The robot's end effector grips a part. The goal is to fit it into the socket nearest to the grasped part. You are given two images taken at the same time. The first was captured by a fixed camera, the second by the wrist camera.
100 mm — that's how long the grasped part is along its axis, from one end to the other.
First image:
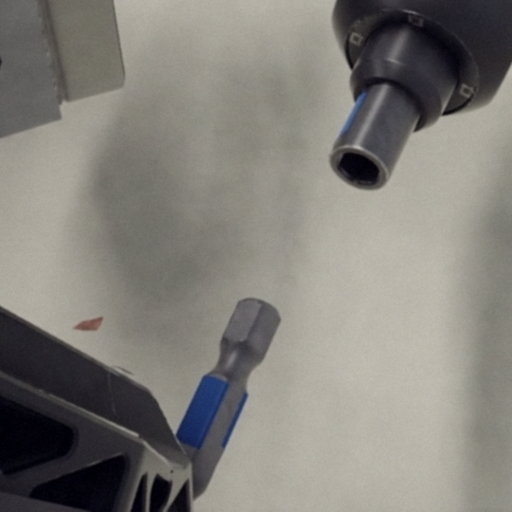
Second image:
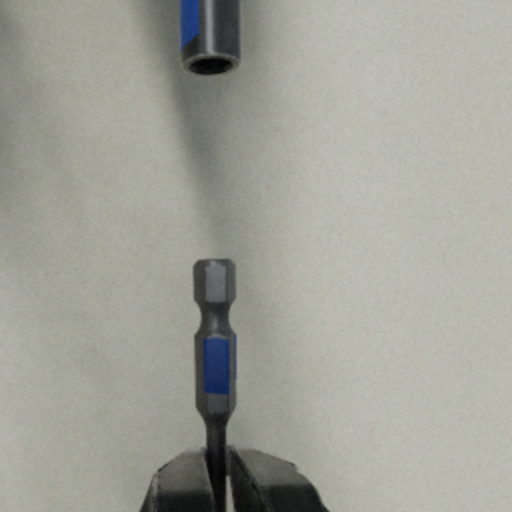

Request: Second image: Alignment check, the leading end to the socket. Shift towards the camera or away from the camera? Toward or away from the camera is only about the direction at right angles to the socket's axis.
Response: away
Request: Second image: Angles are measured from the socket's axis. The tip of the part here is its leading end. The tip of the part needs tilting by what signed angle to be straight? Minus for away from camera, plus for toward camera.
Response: -4.4°
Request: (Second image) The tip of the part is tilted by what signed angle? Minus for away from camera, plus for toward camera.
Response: +4.4°
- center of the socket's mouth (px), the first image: (358, 169)
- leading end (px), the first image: (261, 308)
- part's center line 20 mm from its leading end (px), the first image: (201, 439)
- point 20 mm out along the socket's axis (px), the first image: (309, 267)
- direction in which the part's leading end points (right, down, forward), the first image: [0.30, -0.76, 0.58]
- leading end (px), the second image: (214, 258)
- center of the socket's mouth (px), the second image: (210, 66)
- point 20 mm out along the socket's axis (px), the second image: (211, 187)
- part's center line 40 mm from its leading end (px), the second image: (216, 484)
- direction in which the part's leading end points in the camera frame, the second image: [-0.03, -0.98, -0.20]
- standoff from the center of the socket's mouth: 32 mm
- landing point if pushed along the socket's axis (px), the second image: (212, 51)
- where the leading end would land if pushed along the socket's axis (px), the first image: (348, 141)
